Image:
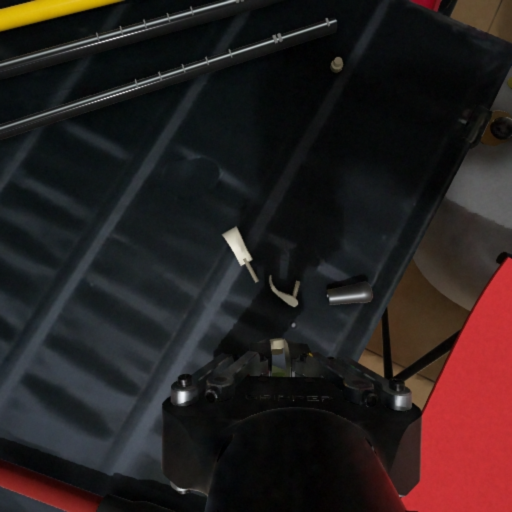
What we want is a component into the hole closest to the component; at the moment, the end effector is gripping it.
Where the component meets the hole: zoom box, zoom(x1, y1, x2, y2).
zoom(230, 310, 330, 410)
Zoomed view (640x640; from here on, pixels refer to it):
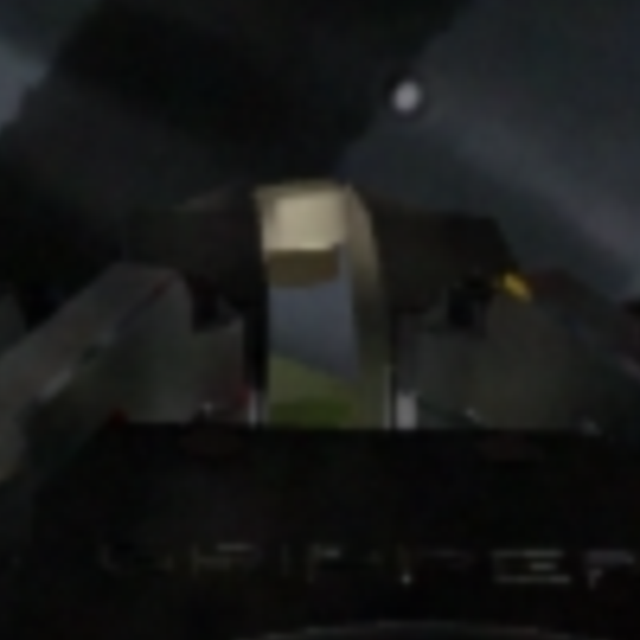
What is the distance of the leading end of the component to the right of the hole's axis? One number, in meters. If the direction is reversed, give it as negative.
0.0027
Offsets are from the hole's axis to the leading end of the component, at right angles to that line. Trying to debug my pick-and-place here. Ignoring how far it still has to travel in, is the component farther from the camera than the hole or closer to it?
Farther
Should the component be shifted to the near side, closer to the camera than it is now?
Yes
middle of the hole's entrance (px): [295, 416]
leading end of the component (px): [303, 281]
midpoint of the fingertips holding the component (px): [294, 200]
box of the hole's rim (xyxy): [233, 399, 358, 435]
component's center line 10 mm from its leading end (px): [292, 189]
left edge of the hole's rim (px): [232, 424]
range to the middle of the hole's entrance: 22.9 cm
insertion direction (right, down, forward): [0.12, 0.99, -0.12]
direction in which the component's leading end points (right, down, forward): [0.11, 0.98, -0.15]
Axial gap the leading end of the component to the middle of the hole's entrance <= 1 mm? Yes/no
no
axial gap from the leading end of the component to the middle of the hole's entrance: 0.0123 m
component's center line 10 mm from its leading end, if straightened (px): [292, 189]
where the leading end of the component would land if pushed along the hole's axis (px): [318, 394]
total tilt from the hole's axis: 2 degrees
